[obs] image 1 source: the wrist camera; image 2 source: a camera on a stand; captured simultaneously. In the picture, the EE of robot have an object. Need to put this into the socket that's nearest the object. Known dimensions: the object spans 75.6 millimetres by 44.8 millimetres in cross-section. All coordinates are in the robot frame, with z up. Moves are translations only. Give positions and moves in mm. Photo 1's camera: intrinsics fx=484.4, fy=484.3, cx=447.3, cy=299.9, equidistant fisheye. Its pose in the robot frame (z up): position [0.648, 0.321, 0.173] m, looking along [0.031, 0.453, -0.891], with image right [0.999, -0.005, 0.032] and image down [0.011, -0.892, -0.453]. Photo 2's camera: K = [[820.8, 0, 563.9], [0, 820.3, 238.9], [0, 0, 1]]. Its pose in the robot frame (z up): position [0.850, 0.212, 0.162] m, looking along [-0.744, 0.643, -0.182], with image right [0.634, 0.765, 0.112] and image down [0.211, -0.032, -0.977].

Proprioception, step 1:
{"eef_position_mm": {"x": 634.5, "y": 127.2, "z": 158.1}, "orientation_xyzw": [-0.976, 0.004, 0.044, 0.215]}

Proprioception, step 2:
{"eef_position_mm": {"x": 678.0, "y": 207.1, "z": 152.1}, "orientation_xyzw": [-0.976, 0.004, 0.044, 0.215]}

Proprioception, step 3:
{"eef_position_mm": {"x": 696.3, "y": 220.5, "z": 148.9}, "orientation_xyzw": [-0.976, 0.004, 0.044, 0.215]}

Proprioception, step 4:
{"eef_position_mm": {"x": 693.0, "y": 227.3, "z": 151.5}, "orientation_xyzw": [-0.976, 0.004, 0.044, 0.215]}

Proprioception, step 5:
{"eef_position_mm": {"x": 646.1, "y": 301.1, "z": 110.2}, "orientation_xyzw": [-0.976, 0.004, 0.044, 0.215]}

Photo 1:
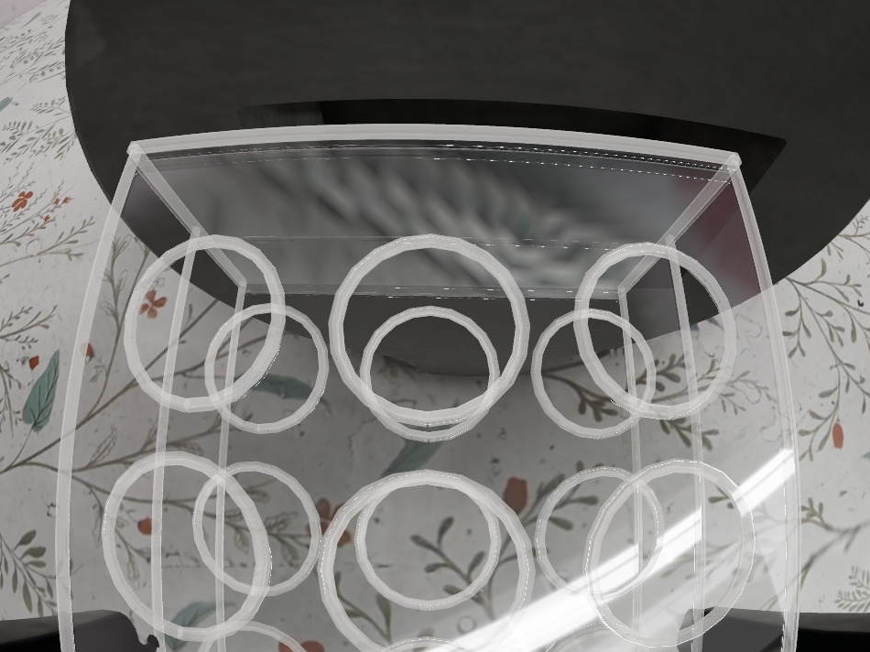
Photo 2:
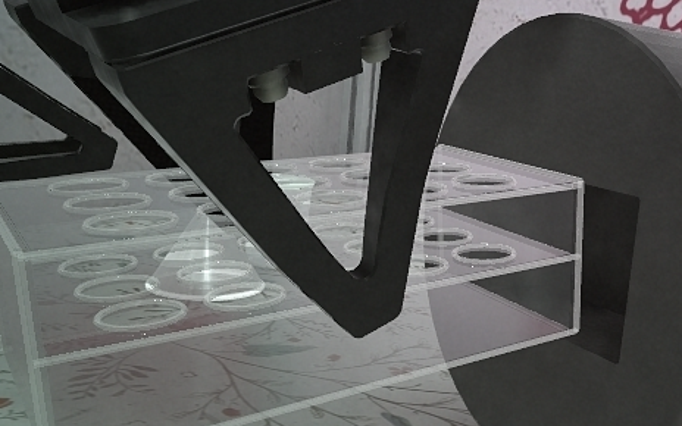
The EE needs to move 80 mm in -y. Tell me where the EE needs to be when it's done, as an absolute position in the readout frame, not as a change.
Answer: {"x": 646.1, "y": 221.1, "z": 110.2}

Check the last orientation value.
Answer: [-0.976, 0.004, 0.044, 0.215]

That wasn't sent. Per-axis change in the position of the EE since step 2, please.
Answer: {"x": -31.9, "y": 94.0, "z": -41.9}

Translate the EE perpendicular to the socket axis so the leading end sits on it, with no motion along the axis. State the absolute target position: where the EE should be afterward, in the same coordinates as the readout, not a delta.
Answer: {"x": 659.4, "y": 301.1, "z": 106.4}
